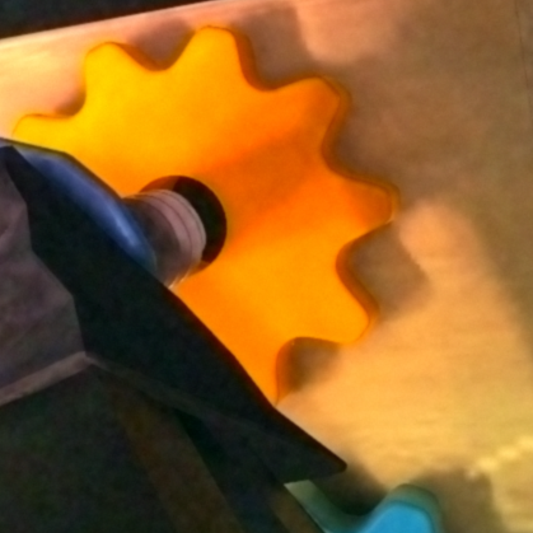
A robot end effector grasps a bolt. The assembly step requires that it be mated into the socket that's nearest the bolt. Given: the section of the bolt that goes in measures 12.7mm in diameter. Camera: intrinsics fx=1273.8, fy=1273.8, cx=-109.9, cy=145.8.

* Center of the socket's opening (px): (176, 225)
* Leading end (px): (167, 229)
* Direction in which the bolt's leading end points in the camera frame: [0.54, -0.09, 0.84]
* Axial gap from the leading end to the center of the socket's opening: 0.36 cm
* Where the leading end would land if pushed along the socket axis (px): (175, 226)
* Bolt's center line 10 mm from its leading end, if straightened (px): (143, 235)
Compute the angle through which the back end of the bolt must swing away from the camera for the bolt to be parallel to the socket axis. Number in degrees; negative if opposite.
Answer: -5
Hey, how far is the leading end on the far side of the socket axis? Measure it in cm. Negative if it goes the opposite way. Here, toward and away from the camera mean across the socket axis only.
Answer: 0.02
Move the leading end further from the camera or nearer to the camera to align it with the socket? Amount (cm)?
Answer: 0.02 cm nearer
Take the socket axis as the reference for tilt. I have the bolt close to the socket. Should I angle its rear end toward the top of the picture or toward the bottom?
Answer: Top
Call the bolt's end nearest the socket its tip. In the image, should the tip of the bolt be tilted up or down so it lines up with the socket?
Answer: down
